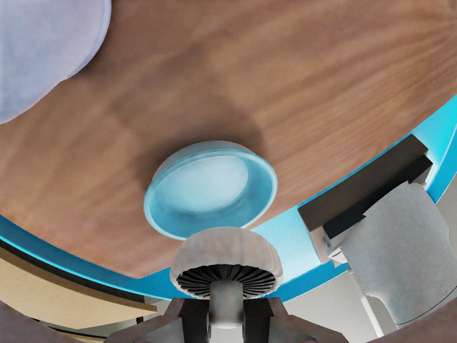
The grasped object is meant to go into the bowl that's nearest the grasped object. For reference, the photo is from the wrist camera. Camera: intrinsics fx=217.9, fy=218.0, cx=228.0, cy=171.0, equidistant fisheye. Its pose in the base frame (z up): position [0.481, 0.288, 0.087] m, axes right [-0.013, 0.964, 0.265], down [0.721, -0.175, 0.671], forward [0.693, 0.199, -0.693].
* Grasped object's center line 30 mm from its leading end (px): (226, 312)
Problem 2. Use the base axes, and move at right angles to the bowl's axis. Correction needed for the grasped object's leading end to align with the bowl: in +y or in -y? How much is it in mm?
0 mm
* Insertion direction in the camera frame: [-0.26, -0.67, 0.69]
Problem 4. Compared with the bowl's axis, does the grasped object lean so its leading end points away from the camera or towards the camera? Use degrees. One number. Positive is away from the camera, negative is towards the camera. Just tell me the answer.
8
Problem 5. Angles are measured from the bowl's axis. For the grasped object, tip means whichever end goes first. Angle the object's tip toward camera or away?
toward
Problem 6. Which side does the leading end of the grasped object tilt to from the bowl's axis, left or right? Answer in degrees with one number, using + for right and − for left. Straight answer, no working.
15
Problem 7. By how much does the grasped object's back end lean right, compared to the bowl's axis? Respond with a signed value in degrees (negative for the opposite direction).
-15
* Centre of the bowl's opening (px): (213, 206)
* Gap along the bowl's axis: 26 mm
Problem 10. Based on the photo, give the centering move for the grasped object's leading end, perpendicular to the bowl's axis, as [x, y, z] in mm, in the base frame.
[2.6, 0.0, 0.0]
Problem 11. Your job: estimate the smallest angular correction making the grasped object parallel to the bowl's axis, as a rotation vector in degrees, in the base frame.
[-15, 5, 0]
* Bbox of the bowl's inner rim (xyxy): [149, 156, 272, 239]
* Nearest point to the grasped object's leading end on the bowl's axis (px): (226, 250)
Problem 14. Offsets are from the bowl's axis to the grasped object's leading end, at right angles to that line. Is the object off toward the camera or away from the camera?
toward the camera
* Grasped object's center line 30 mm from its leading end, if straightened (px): (247, 311)
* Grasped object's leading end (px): (226, 247)
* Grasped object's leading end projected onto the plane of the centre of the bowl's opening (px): (213, 203)
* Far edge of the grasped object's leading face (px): (231, 265)
